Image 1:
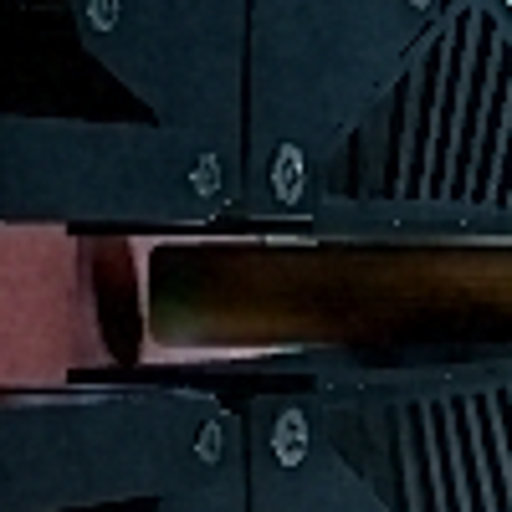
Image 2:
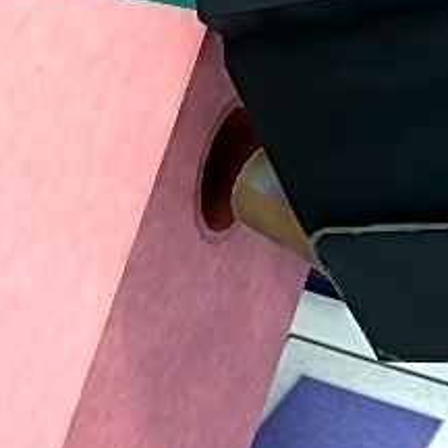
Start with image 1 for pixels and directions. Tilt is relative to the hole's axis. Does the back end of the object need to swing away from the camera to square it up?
No

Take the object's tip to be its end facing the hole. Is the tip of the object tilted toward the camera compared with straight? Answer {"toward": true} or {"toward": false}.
{"toward": true}

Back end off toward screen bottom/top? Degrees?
Toward screen bottom, 8°

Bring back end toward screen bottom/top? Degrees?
Toward screen top, 8°
